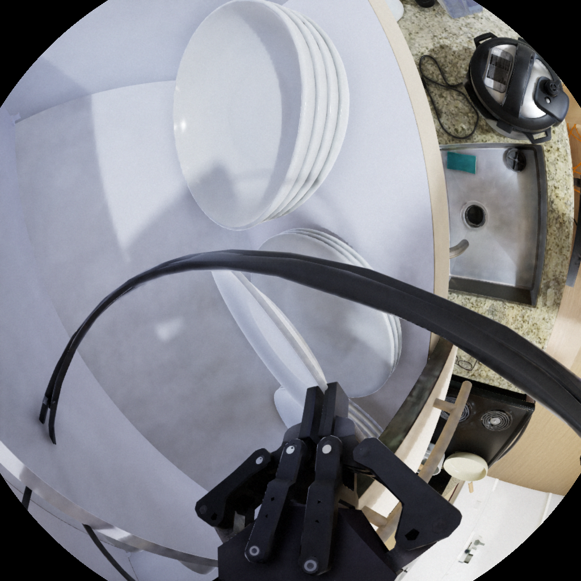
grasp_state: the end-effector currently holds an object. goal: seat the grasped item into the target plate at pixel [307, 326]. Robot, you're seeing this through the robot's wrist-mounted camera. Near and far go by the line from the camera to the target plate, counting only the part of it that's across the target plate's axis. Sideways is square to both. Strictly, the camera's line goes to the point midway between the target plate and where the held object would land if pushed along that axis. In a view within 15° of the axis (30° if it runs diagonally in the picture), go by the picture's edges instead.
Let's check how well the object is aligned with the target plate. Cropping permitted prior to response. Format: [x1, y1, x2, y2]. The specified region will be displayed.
[260, 140, 570, 450]
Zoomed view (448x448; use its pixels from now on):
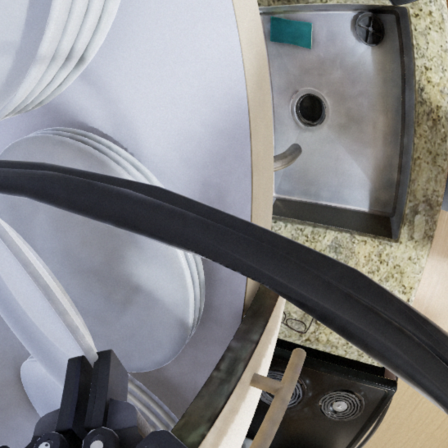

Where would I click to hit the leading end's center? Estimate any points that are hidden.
[35, 291]

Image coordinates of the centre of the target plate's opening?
[68, 269]

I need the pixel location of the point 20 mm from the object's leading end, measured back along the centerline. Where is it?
[13, 307]

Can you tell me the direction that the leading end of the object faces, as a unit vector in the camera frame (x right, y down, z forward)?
[0.78, -0.52, 0.34]

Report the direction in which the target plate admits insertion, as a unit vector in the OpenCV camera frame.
[0.72, -0.42, 0.55]

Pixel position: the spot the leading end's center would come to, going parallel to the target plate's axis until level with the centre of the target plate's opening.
[76, 261]

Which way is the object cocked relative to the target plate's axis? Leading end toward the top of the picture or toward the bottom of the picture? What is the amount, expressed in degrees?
0 degrees

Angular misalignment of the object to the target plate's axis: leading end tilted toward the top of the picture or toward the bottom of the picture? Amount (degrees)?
0 degrees

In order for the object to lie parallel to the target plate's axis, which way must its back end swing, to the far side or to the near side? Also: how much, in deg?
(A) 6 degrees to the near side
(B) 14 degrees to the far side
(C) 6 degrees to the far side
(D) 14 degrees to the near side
D

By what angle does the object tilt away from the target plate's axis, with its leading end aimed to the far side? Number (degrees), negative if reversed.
-14

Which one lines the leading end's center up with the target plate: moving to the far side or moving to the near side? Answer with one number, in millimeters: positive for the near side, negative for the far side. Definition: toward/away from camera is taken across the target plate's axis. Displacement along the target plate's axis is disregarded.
-15.0

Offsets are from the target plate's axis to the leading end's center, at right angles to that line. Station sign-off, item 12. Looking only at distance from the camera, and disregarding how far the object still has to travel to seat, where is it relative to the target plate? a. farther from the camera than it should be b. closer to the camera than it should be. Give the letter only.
b
